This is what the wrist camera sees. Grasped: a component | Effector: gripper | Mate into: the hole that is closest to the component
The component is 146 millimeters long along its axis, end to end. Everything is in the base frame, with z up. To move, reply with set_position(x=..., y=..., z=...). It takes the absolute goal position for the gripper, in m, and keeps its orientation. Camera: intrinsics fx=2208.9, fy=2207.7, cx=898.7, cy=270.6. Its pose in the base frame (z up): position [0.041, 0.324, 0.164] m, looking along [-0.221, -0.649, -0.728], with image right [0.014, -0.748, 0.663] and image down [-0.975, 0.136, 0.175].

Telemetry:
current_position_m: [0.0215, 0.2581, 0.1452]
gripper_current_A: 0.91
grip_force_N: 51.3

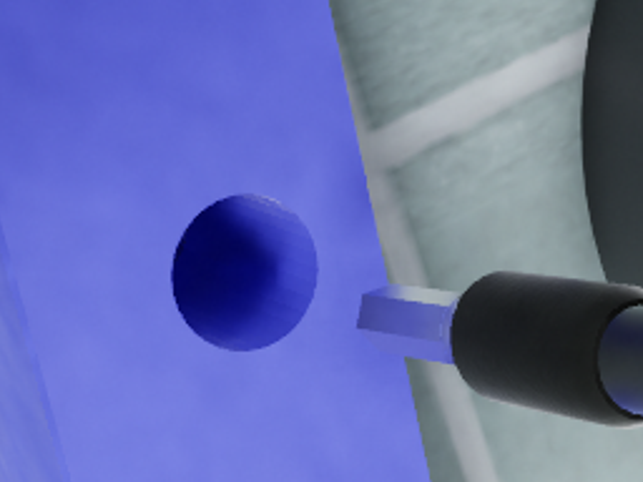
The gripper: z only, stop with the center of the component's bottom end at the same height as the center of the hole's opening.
set_position(x=0.0215, y=0.2581, z=0.1358)
